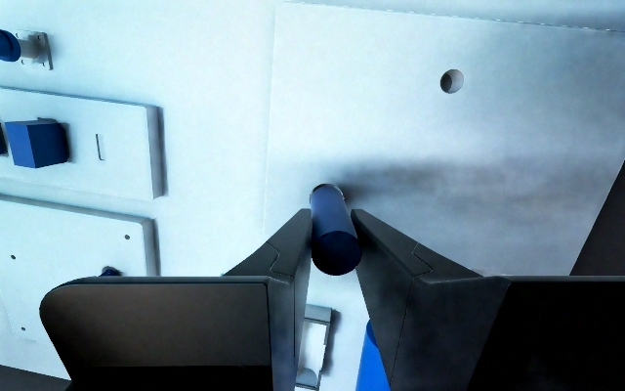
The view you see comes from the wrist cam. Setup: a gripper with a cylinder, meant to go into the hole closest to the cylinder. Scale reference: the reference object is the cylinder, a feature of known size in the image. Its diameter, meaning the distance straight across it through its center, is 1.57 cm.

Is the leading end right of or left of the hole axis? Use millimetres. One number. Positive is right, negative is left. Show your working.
Leading end at [326, 201], hole at [326, 200]
Gap along the axis ≈ 3.1 mm
Pushed straight in, it lands at [327, 199]
Its miss has a component of 0.4 px right
Scale that way ≈ 2.06 px/mm
Offset = 0.4 / 2.06 = 0.2 mm
Final answer: 0.2
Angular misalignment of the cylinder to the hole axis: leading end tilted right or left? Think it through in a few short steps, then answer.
Leading end at [326, 201]
30 mm back along its center line: [331, 228]
If it were straight, that would be at [320, 228]
The difference has a component of 11.2 px right
At about 2.68 px/mm, that's 11.2 / 2.68 = 4.2 mm
Its rear end leans asin(4.2 / 30) = 8° that way, so its leading end points left
Final answer: left
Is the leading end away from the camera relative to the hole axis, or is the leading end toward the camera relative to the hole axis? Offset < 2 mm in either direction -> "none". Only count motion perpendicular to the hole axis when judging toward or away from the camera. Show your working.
Leading end at [326, 201], hole at [326, 200]
Gap along the axis ≈ 3.1 mm
Pushed straight in, it lands at [327, 199]
Its miss has a component of 0.9 px toward the camera
Scale that way ≈ 1.94 px/mm
Offset = 0.9 / 1.94 = 0.5 mm
Final answer: none
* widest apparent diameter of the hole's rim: 35 px
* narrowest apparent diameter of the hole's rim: 32 px
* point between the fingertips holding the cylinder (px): [326, 221]
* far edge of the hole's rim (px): [322, 215]
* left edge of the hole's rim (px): [309, 196]
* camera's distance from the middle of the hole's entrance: 13.6 cm
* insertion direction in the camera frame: [0.13, -0.31, 0.94]
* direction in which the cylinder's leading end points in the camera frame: [-0.02, -0.31, 0.95]
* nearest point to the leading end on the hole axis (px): [326, 202]
